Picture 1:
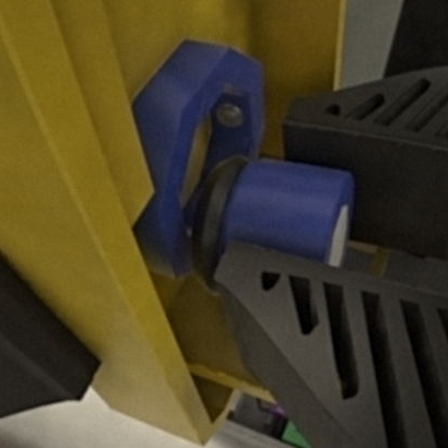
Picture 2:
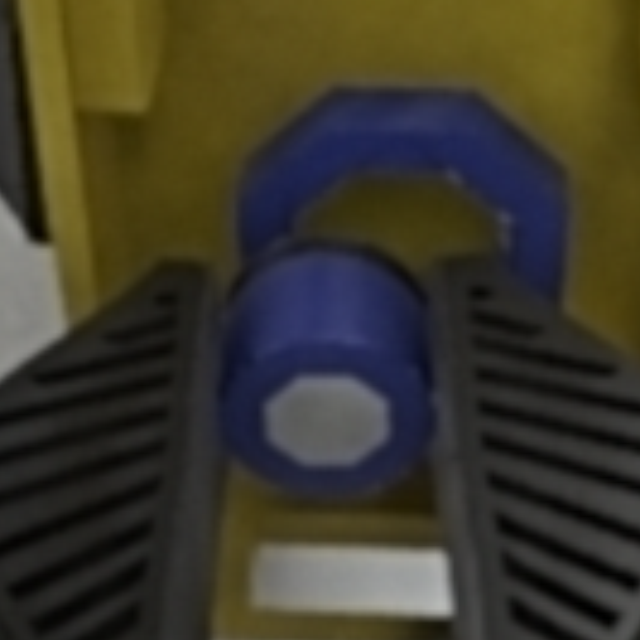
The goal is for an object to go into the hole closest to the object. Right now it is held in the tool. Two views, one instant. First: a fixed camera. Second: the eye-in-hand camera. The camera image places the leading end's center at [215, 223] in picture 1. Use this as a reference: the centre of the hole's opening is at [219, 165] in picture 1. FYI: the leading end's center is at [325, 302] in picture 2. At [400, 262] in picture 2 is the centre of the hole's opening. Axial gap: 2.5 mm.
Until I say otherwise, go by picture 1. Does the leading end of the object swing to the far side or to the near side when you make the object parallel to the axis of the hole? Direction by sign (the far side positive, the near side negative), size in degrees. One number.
-0.7
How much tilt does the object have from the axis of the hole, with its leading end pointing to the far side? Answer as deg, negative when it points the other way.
0.7
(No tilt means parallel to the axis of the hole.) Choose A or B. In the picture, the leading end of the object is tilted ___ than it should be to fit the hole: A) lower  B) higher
A
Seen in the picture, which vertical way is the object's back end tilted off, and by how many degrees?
Up, 5.9°
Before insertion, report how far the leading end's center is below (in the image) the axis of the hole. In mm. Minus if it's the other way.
8.9
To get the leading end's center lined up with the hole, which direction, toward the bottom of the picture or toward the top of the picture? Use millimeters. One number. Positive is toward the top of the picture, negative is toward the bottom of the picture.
8.9
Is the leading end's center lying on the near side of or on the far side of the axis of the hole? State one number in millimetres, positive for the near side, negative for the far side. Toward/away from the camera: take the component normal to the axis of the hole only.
1.6
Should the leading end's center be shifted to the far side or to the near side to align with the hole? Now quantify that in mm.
far side, 1.6 mm
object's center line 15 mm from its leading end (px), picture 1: [308, 240]
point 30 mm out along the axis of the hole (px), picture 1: [404, 217]
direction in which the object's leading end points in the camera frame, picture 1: [-0.96, -0.22, 0.19]
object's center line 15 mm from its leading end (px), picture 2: [326, 392]
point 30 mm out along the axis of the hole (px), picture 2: [391, 465]
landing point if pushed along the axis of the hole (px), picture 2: [326, 287]
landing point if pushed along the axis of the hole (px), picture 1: [201, 218]
